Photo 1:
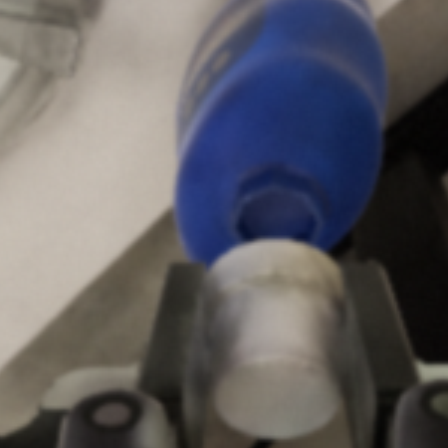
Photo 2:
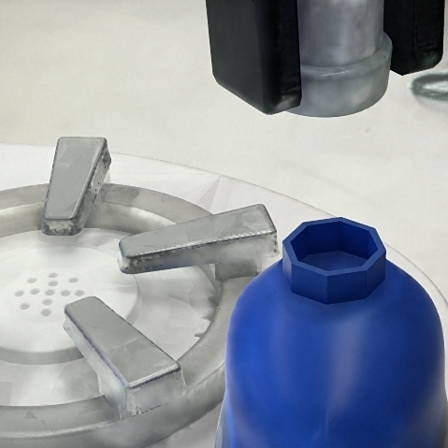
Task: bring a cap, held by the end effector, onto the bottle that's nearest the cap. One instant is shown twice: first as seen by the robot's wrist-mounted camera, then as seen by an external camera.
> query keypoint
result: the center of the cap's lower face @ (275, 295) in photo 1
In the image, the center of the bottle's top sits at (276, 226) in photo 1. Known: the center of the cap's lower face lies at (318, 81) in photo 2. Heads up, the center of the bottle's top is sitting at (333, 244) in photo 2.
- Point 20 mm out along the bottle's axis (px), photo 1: (275, 281)
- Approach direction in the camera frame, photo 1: [-0.06, -0.48, 0.88]
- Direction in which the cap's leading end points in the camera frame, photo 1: [-0.07, -0.58, 0.81]
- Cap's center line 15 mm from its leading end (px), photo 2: (324, 7)
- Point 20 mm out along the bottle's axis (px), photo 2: (334, 153)
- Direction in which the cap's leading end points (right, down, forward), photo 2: [-0.02, 0.76, 0.65]
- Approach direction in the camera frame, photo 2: [0.05, 0.82, 0.58]
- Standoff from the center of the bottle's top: 0.0321 m
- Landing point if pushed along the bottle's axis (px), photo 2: (318, 230)
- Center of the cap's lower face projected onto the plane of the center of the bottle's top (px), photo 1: (276, 201)

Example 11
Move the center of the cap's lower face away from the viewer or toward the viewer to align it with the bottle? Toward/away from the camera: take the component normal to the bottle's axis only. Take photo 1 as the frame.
Away

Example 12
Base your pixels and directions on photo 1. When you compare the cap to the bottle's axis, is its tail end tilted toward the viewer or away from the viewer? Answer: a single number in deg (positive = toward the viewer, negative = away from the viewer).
-6.9

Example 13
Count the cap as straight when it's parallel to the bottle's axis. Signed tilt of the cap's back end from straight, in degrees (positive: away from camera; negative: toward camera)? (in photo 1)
+6.9°

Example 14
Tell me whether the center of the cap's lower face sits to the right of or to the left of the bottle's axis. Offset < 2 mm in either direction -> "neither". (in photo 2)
Left

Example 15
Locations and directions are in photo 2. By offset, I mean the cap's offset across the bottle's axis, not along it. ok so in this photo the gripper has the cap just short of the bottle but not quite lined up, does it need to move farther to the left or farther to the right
farther to the right

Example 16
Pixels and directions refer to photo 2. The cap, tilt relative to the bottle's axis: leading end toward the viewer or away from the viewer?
Away
